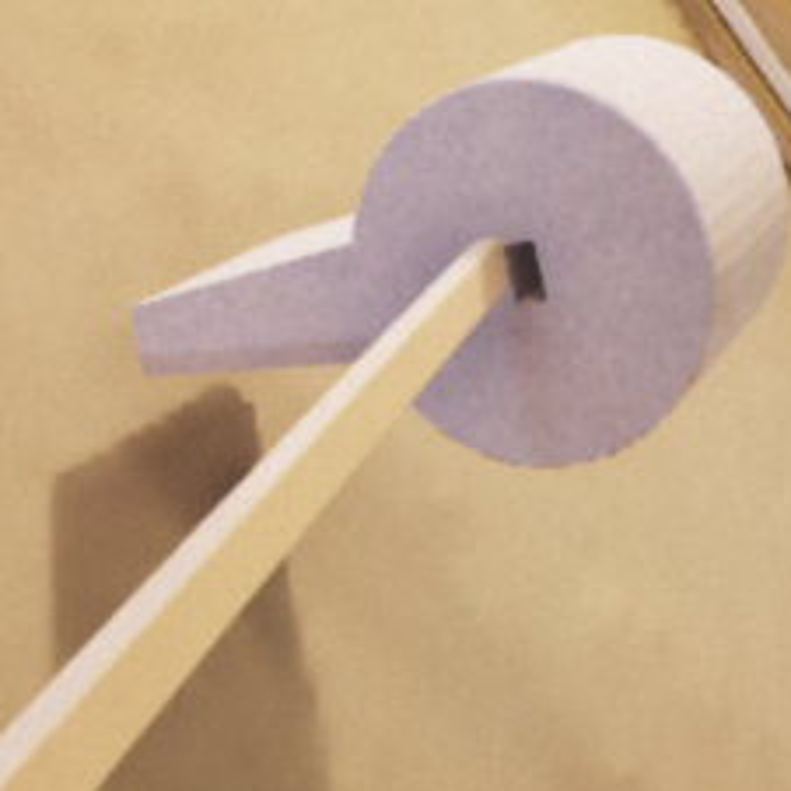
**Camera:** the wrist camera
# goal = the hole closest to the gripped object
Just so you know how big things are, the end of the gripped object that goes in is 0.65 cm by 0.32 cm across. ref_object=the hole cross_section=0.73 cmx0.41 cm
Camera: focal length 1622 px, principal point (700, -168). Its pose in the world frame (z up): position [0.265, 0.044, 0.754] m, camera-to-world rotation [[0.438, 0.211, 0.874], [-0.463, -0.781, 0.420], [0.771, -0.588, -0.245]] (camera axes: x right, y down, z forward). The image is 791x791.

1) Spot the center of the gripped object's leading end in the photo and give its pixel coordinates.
(491, 263)
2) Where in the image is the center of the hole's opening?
(525, 272)
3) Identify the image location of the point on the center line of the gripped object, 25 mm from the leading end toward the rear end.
(427, 339)
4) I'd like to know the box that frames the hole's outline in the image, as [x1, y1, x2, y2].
[502, 239, 547, 305]
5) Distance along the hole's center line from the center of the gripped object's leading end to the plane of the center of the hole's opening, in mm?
4.6 mm
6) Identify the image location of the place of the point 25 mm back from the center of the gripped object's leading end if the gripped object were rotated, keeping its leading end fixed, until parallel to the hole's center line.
(390, 329)
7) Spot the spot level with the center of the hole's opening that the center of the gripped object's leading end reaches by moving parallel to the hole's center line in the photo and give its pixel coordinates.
(507, 253)
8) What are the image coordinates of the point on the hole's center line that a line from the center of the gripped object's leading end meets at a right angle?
(509, 283)
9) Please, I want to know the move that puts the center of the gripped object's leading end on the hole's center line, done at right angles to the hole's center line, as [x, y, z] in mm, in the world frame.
[0.9, -3.0, 0.6]
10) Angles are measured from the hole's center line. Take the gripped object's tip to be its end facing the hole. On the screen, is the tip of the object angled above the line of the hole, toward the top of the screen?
Yes
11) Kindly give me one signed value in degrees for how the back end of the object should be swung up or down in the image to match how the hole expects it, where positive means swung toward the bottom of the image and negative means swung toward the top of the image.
-2°
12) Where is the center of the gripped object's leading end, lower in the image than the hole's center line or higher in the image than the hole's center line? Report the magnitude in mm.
2.2 mm higher
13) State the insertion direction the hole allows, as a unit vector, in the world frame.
[0.96, 0.28, 0.00]
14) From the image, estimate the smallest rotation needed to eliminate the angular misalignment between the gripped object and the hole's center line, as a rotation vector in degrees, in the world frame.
[2, -6, -7]
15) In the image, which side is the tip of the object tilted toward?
Left
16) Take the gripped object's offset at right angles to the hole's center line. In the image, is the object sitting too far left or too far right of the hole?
Left
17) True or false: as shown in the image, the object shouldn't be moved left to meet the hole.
True
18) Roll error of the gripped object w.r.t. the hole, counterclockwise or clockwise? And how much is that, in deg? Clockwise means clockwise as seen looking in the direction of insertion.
3° clockwise
